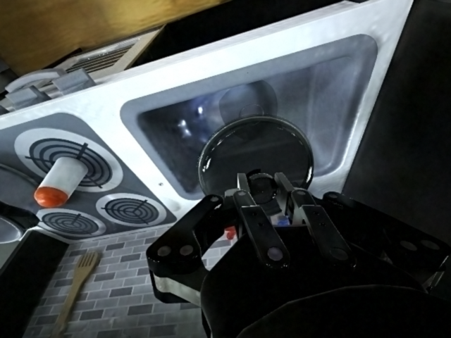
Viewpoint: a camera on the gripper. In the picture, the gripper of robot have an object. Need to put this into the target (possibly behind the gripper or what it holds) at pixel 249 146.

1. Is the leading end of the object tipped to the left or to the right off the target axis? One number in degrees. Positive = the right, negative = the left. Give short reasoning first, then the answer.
Leading end at [254, 171]
30 mm back along its center line: [260, 188]
If it were straight, that would be at [259, 195]
The difference has a component of 1.9 px to the right
At about 1.1 px/mm, that's 1.9 / 1.1 = 1.7 mm
Its tail end leans asin(1.7 / 30) = 3° that way, so its leading end points to the left
So: -3
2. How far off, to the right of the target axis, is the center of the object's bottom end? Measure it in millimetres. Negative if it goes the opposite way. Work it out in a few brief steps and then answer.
Leading end at [254, 171], target at [249, 146]
Gap along the axis ≈ 50.8 mm
Pushed straight in, it lands at [247, 141]
Its miss has a component of 0.6 px to the left
Scale that way ≈ 0.81 px/mm
Offset = 0.6 / 0.81 = 0.7 mm
So: -0.7
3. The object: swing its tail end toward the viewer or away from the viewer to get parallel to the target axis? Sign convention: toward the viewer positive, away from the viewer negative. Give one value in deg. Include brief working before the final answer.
Leading end at [254, 171]
30 mm back along its center line: [260, 188]
If it were straight, that would be at [259, 195]
The difference has a component of 5.6 px toward the viewer
At about 0.62 px/mm, that's 5.6 / 0.62 = 9.0 mm
Its tail end leans asin(9.0 / 30) = 17° that way, so its leading end points away from the viewer
So: -17
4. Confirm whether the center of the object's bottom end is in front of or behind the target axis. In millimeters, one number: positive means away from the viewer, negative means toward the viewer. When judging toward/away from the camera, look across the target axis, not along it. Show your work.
Leading end at [254, 171], target at [249, 146]
Gap along the axis ≈ 50.8 mm
Pushed straight in, it lands at [247, 141]
Its miss has a component of 6.0 px toward the viewer
Scale that way ≈ 0.61 px/mm
Offset = 6.0 / 0.61 = 9.8 mm
So: -9.8
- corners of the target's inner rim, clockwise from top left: [131, 115], [363, 50], [332, 168], [189, 196]
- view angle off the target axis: 42°
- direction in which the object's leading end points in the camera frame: [-0.03, -0.49, 0.87]
